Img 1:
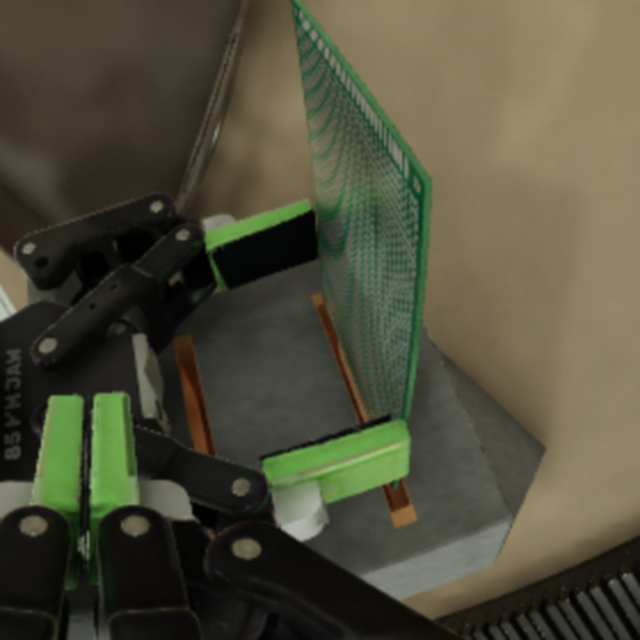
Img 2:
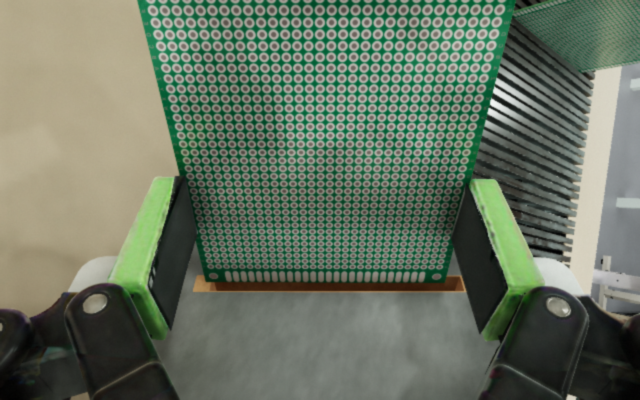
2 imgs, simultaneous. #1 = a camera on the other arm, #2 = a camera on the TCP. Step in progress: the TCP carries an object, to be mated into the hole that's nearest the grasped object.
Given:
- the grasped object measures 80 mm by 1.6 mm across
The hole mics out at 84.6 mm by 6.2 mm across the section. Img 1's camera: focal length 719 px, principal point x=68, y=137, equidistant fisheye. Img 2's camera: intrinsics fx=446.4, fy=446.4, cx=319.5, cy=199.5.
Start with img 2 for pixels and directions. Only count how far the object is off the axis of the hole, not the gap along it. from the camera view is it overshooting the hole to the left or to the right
to the left

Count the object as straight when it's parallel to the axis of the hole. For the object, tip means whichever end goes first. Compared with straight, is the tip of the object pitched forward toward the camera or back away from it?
The tip is pitched forward toward the camera.

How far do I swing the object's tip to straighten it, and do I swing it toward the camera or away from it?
4°, away from the camera
